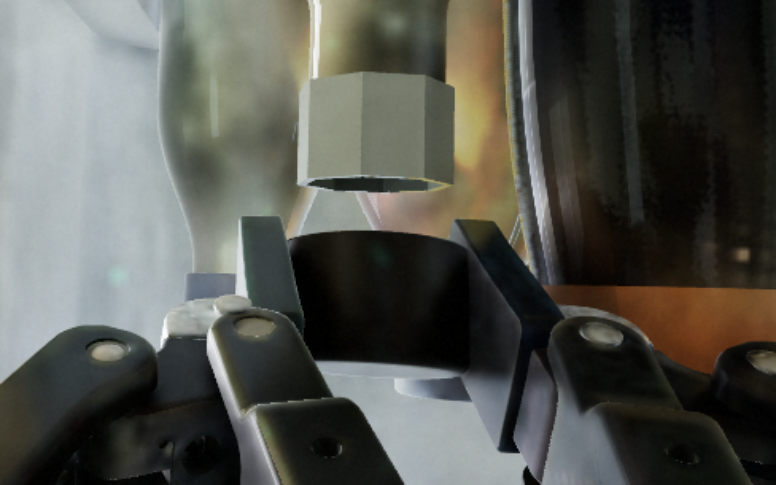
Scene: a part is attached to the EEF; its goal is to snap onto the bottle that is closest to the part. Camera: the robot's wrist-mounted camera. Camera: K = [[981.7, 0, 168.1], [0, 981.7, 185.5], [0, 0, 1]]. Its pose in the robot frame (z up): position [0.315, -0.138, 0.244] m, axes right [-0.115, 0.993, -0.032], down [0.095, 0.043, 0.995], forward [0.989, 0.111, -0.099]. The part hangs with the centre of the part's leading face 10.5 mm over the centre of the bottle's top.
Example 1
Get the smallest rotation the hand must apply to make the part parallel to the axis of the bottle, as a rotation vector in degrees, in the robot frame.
[-3, 8, 0]
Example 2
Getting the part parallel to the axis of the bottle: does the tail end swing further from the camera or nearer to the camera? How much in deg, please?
Further, 8.6°
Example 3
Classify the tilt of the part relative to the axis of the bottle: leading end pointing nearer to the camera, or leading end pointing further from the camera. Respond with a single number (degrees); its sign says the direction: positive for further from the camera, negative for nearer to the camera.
8.6
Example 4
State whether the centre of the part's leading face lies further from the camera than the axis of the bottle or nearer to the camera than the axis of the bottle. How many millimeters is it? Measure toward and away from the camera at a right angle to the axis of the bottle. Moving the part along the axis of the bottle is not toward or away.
Unclear from this view: somewhere between 5 mm nearer and 6 mm further. I'd look again from closer, or from another side.
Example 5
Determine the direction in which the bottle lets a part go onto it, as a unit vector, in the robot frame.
[0.00, 0.00, -1.00]
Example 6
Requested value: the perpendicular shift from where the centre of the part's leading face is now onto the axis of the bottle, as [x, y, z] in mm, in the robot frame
[-0.2, -0.3, 0.0]
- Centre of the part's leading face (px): (373, 248)
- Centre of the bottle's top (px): (372, 185)
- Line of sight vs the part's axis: 79.0°
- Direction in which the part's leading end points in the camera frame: [0.07, -0.97, 0.24]
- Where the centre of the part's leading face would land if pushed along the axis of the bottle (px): (373, 186)
